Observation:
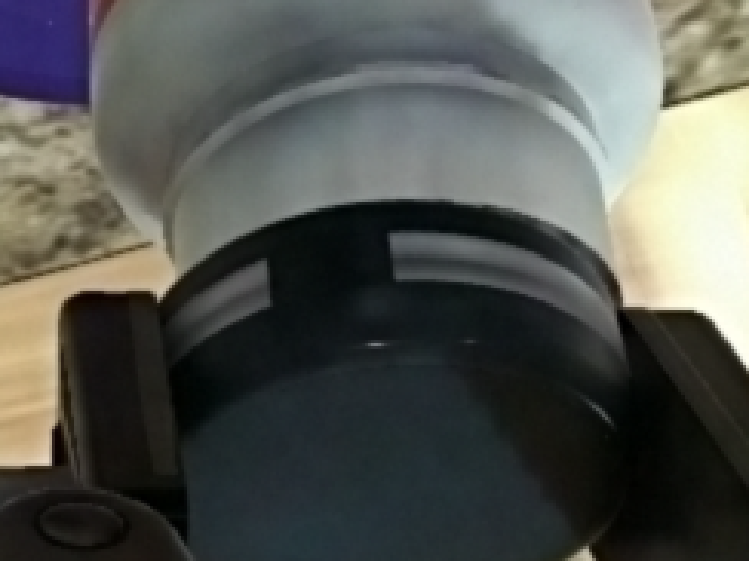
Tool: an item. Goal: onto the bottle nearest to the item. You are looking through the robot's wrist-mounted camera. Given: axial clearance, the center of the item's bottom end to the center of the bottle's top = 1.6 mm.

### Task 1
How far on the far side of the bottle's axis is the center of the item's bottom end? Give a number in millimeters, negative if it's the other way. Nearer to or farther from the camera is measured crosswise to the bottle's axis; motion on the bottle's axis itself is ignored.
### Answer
-0.5

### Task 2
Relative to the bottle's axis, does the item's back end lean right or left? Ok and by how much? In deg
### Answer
right, 1°

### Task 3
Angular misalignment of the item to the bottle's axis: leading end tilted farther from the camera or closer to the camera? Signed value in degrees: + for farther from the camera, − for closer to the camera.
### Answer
2

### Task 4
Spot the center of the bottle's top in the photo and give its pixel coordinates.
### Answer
x=397, y=339

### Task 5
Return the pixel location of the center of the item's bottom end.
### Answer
x=372, y=354

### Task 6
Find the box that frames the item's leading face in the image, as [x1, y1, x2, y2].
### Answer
[135, 196, 613, 486]

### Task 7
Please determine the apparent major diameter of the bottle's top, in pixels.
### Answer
451 px

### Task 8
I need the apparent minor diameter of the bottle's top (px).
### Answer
251 px

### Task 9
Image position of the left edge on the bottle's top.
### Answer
x=177, y=360

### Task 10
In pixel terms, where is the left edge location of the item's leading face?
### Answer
x=137, y=381

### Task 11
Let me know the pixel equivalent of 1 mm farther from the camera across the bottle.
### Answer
6.9

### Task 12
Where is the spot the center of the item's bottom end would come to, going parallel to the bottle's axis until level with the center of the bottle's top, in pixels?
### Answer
x=370, y=338
